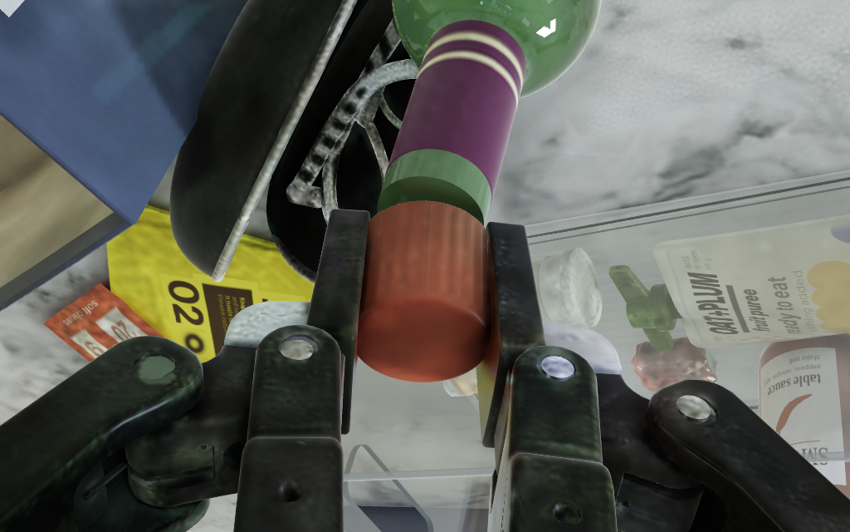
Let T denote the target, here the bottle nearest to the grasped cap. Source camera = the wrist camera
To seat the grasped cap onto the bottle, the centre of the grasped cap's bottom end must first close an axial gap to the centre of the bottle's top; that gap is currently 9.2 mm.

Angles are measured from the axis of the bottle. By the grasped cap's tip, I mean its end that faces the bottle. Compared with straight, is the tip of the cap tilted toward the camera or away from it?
The tip is tilted 3° away from the camera.
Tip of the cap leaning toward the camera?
No
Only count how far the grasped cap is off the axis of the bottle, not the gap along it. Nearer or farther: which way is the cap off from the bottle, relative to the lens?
Nearer
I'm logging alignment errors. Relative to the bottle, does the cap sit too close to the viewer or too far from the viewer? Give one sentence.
It sits too close to the viewer.
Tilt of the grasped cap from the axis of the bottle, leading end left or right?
Left
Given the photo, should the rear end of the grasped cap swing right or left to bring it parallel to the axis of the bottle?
Left
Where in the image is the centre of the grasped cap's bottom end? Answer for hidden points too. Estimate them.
(424, 247)
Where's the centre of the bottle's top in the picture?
(430, 217)
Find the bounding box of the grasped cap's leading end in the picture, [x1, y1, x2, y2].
[358, 199, 491, 291]
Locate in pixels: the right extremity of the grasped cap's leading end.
(489, 258)
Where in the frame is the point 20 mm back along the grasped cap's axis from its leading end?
(420, 335)
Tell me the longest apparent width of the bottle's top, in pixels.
109 px
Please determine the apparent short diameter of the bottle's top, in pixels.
75 px
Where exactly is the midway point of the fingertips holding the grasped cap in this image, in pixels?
(422, 262)
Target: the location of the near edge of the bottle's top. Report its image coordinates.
(441, 179)
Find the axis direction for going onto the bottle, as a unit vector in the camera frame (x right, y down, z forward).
[0.21, -0.73, 0.65]
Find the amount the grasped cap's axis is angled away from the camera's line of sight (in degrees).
47°
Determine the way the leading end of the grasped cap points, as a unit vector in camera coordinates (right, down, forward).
[0.03, -0.74, 0.67]
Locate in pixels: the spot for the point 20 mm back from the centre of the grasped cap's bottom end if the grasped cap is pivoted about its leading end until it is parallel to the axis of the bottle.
(399, 334)
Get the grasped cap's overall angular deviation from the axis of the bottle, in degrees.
10°
